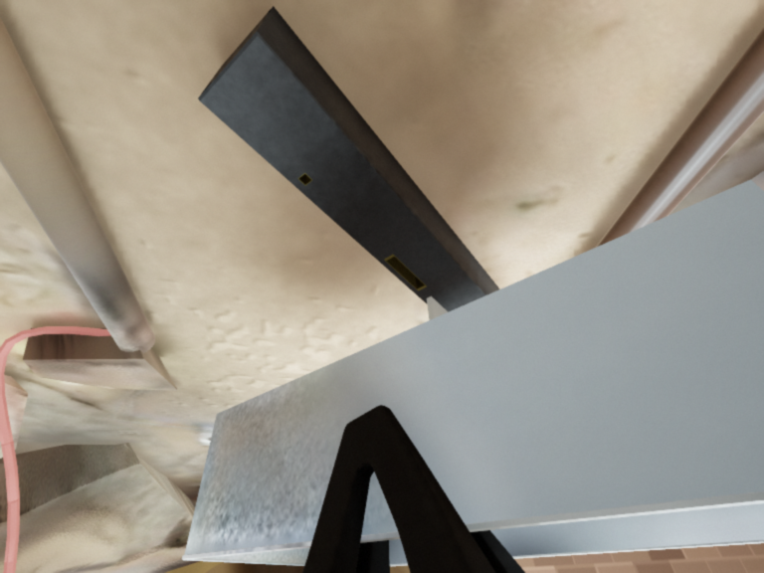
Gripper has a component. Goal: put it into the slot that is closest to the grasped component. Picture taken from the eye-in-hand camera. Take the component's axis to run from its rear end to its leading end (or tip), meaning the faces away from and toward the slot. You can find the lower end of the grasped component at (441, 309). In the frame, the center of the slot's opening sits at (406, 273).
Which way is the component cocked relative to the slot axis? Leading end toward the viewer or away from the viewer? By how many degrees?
0°
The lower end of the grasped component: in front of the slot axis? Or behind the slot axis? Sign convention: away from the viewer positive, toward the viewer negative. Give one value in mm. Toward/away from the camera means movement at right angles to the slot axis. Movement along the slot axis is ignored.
15.6
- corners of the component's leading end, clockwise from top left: (426, 298), (431, 296), (456, 319), (451, 321)
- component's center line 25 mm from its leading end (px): (449, 355)
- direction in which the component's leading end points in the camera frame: [-0.03, -0.76, 0.65]
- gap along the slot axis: 12.6 mm
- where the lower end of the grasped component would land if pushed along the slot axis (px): (438, 289)
